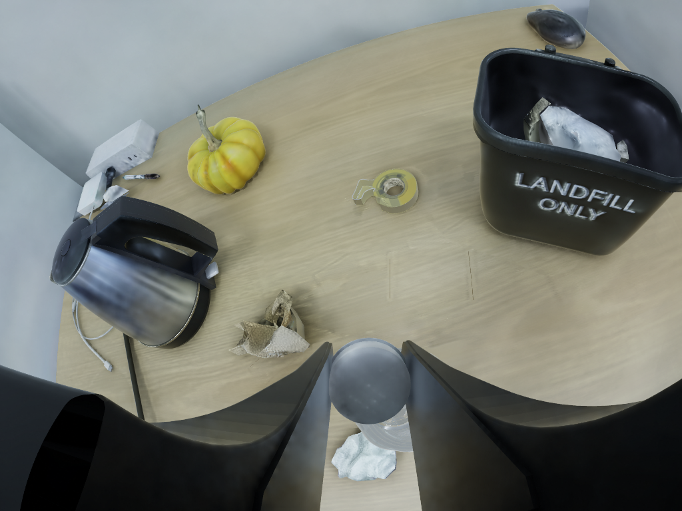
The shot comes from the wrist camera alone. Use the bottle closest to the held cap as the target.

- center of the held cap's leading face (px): (368, 377)
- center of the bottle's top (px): (391, 399)
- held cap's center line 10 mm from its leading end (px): (369, 385)
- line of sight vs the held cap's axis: 16 degrees
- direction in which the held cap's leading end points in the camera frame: [0.03, 0.07, 1.00]
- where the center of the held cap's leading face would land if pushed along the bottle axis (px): (387, 383)
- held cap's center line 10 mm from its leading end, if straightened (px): (361, 375)
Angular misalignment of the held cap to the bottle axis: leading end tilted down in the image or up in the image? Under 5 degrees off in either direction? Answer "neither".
up
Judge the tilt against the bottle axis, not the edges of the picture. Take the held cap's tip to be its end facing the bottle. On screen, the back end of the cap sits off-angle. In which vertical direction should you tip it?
Up
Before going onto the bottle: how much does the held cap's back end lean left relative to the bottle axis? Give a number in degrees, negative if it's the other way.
-14
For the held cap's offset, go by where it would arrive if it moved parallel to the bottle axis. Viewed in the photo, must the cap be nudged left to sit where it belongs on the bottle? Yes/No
No
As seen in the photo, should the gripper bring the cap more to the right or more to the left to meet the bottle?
It should bring it more to the right.
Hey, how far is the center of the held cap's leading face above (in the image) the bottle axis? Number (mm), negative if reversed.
+8
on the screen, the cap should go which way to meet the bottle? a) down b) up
a
